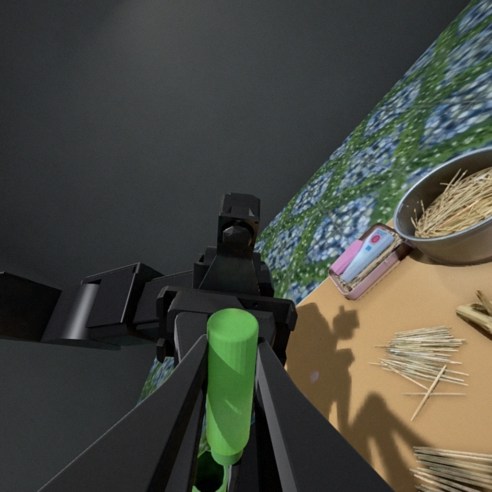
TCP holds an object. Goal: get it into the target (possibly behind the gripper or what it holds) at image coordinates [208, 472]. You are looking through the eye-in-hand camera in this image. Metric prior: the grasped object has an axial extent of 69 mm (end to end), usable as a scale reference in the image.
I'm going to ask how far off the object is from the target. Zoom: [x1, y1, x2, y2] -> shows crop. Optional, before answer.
[120, 292, 320, 492]
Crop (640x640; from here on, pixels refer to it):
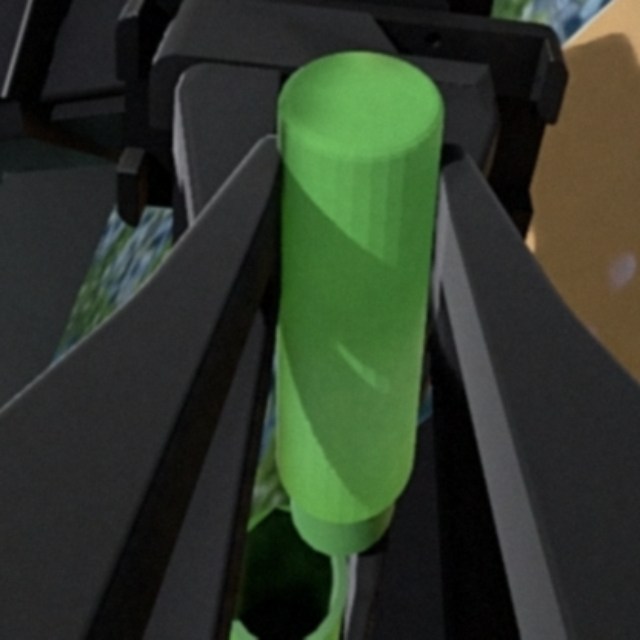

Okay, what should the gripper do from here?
Tilt the object's back end 5 degrees to the right and 3 degrees nearer to the camera, pivoting on its leading end. Shift the object 7 mm to the left and 2 mm nearer to the camera. Then guide it straight in.

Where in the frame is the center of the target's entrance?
(284, 576)

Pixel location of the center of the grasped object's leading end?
(342, 497)

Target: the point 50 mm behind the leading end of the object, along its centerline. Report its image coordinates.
(355, 222)

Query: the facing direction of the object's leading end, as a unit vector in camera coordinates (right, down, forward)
[-0.06, 0.94, 0.34]

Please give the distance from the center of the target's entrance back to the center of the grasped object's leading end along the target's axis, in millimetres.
18 mm

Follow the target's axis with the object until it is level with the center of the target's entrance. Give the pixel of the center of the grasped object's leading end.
(330, 568)
